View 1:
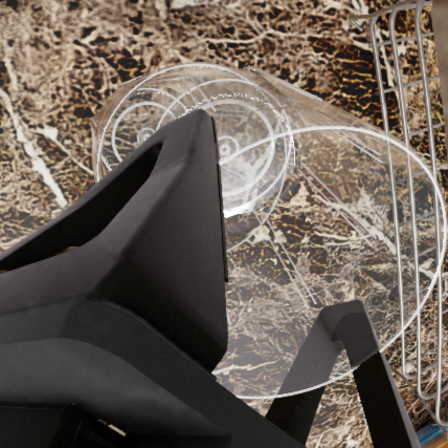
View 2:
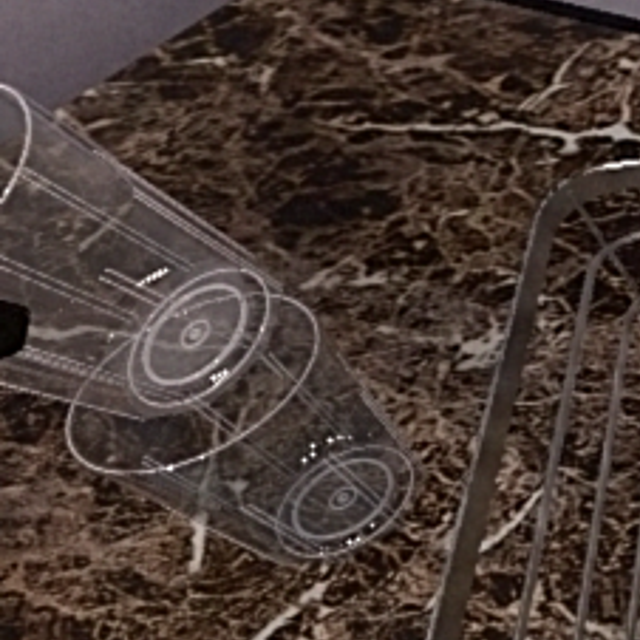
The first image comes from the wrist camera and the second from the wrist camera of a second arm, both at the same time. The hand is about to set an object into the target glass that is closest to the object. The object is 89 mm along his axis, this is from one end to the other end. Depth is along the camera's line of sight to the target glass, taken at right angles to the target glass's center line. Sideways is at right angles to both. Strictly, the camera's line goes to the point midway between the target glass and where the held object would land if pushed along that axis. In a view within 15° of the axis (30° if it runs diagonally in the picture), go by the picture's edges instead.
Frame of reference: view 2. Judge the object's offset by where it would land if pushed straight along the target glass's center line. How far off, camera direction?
0.7 mm too close to the camera.
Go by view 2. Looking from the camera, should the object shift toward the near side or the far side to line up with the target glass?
Far side
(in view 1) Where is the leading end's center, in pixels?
[223, 147]
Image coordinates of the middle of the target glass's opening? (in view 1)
[197, 165]
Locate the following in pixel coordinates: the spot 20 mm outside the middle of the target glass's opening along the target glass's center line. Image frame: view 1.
[214, 175]
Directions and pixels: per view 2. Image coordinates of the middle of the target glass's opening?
[196, 377]
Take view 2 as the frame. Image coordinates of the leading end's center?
[200, 335]
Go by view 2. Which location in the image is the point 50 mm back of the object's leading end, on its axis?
[47, 266]
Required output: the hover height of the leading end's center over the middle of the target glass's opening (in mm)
13.3 mm
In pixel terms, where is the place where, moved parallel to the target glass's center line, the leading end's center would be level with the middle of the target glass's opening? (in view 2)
[226, 358]
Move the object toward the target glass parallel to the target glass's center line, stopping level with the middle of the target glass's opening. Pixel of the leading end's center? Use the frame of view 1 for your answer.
[211, 142]
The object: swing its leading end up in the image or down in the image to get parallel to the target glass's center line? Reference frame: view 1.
Down
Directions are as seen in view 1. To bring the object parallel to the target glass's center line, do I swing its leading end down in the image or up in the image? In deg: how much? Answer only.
Down, 15°
